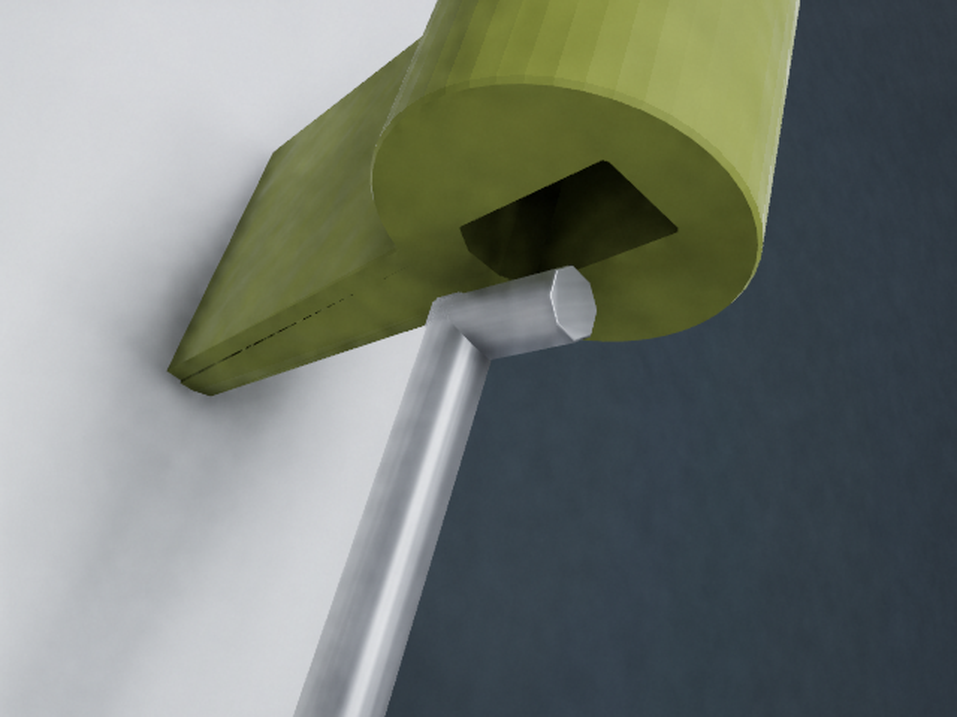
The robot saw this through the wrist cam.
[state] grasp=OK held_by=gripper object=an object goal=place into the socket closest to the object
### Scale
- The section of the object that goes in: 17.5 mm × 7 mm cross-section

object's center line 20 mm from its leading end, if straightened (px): [459, 468]
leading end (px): [512, 290]
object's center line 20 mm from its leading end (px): [459, 468]
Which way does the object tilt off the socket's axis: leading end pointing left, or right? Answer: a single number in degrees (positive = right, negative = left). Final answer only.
0
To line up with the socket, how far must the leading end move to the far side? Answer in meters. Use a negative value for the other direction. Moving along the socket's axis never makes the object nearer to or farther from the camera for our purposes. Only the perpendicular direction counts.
-0.0056
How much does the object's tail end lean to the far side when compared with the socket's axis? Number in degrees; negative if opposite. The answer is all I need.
0
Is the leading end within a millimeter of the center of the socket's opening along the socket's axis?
no
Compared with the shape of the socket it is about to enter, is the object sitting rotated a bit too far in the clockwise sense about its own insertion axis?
Yes
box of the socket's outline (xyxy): [461, 161, 678, 283]
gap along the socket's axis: 0.0043 m
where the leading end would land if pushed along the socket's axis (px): [522, 256]
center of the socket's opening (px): [557, 232]
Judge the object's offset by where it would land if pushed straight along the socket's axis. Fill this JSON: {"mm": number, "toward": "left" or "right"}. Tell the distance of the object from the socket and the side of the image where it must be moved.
{"mm": 2.6, "toward": "right"}
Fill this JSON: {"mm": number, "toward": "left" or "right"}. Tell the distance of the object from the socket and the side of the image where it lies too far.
{"mm": 2.6, "toward": "left"}
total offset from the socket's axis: 0.0062 m
